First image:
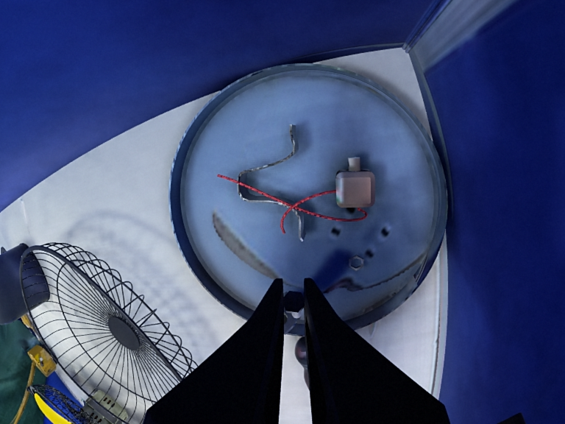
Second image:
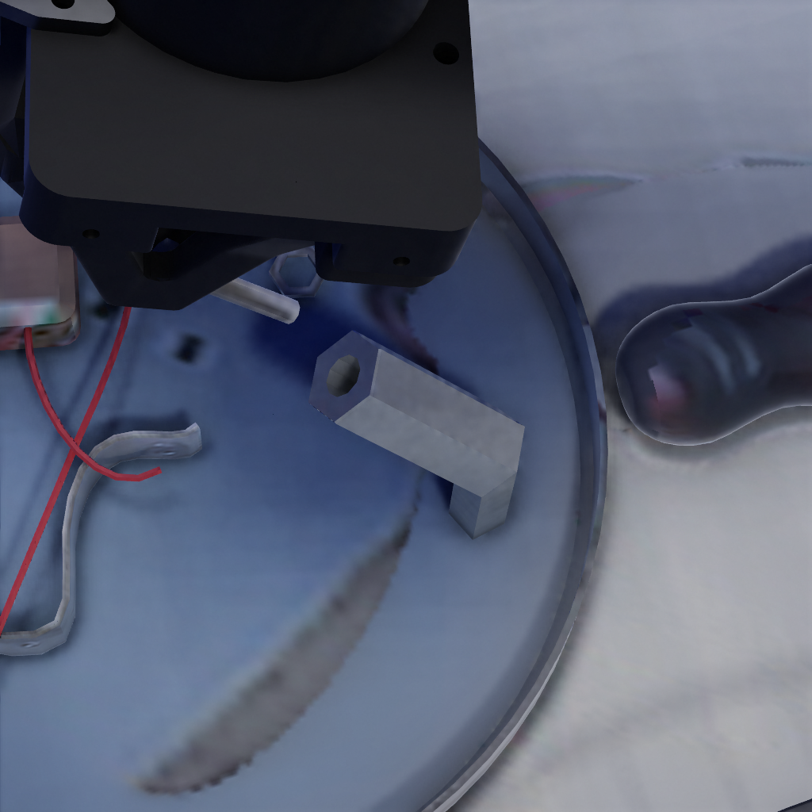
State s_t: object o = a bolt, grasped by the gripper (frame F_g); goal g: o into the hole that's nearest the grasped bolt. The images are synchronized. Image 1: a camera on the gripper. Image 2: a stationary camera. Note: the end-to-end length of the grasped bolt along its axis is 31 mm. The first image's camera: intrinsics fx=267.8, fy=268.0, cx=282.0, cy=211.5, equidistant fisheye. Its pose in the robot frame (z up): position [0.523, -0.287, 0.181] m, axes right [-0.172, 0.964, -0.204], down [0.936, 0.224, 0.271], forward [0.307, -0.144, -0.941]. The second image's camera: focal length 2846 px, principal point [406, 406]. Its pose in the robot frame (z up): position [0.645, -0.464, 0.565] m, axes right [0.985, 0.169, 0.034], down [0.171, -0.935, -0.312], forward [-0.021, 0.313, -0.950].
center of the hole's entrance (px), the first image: [280, 318]
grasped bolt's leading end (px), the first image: [296, 313]
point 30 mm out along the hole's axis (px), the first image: [277, 313]
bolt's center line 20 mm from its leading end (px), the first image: [294, 306]
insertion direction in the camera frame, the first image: [0.03, 0.45, 0.89]
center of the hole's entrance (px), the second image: [343, 375]
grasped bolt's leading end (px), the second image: [291, 311]
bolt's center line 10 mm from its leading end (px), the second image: [250, 296]
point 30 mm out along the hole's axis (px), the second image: [230, 316]
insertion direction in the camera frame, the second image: [0.66, 0.34, 0.67]
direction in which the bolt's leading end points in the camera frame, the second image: [0.71, 0.26, 0.65]
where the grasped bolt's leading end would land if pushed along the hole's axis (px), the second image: [336, 336]
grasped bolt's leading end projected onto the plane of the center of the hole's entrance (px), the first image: [296, 315]
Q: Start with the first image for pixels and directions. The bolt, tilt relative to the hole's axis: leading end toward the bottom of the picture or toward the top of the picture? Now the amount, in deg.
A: 5° down
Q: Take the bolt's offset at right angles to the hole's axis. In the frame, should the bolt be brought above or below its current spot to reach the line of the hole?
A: Below
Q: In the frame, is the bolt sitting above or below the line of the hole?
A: Above
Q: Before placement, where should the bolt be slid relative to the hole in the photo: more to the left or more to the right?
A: It should be slid more to the left.
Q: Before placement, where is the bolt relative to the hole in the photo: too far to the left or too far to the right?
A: It's too far to the right.
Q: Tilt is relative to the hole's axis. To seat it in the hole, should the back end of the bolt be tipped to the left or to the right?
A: right
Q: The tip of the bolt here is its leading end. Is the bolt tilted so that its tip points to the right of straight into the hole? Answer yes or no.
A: yes
